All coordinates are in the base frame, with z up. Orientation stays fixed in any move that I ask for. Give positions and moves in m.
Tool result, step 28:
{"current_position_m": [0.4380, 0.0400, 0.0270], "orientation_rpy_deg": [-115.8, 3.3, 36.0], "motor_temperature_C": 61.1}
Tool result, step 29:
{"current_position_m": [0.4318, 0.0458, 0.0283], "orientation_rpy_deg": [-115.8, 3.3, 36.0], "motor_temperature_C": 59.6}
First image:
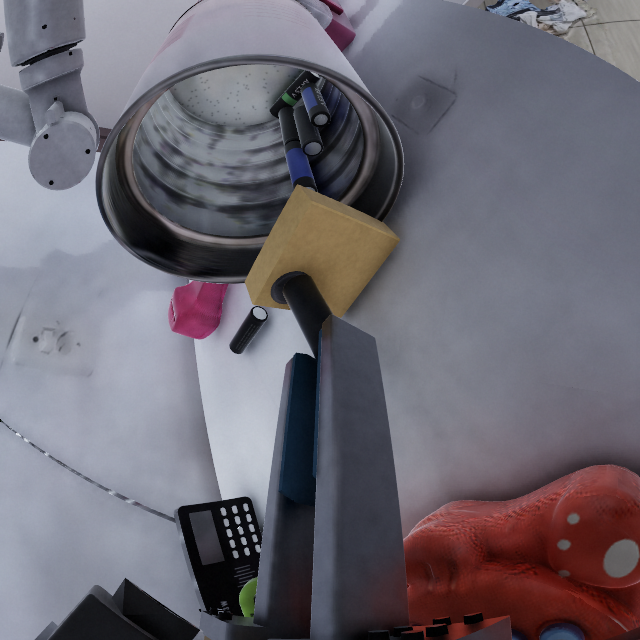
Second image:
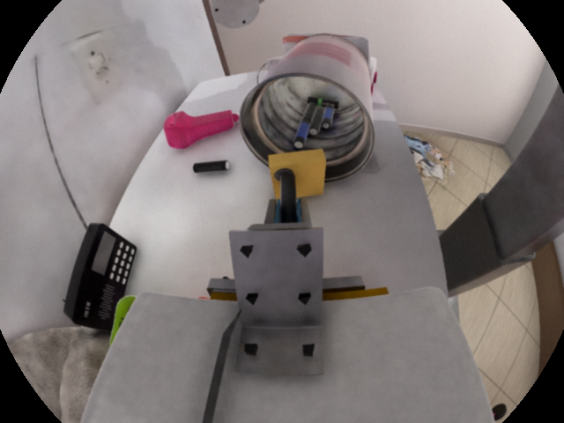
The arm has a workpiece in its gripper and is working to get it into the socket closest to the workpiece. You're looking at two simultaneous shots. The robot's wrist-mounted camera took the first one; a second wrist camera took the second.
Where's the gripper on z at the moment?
0.0283
